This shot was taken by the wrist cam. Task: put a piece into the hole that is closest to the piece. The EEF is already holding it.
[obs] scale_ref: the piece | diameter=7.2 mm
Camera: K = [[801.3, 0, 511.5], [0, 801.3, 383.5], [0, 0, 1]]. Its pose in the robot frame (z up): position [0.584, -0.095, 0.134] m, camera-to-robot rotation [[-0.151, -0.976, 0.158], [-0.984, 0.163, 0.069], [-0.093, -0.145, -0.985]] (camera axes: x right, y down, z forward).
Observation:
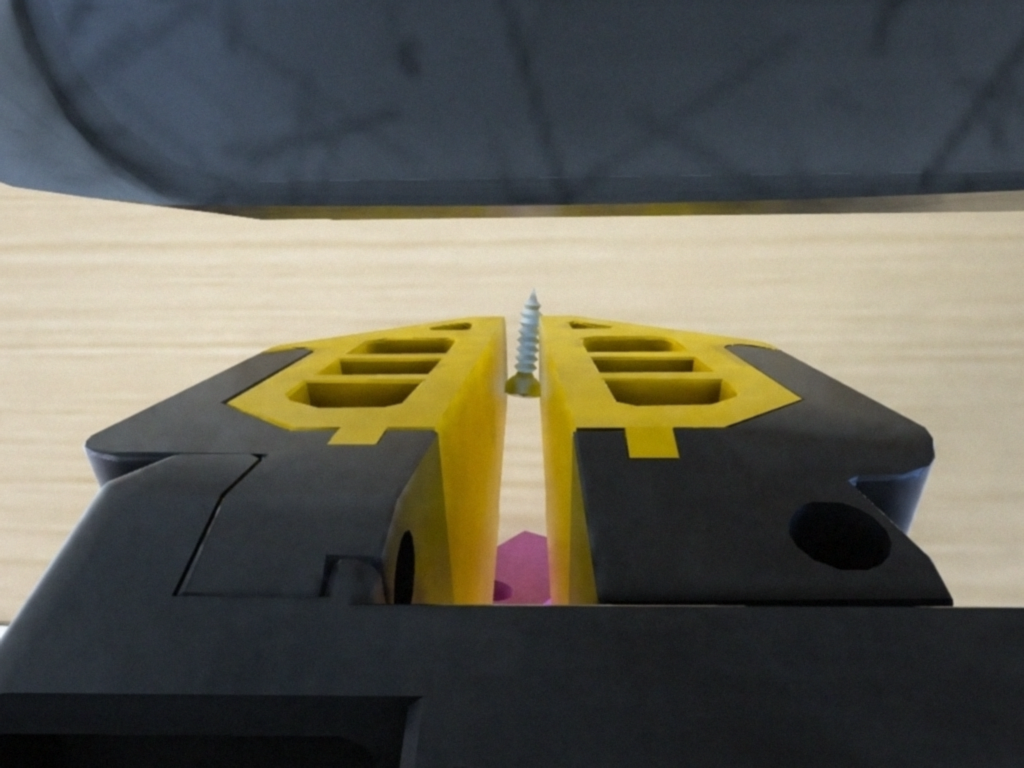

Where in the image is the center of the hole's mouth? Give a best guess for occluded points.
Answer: (488, 589)

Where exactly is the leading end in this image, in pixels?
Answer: (522, 395)

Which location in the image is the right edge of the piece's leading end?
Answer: (545, 398)

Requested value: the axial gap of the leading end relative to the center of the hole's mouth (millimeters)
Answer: 30 mm

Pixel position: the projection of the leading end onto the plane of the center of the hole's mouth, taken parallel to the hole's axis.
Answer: (499, 577)

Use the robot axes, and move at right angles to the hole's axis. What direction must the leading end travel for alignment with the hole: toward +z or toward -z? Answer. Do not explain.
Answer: +z

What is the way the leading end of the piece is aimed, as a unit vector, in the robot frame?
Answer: [-0.91, 0.28, -0.30]

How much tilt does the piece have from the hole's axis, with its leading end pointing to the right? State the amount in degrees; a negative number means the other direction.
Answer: 1

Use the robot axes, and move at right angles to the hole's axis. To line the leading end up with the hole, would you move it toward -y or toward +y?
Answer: +y

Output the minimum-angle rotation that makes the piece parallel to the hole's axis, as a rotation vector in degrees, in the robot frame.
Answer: [0, 0, -1]

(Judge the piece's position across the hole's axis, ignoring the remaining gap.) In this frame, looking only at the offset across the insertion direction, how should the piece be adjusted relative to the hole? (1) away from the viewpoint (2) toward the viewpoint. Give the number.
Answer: 2

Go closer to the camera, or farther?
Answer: Closer.

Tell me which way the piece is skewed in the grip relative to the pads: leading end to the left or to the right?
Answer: Left
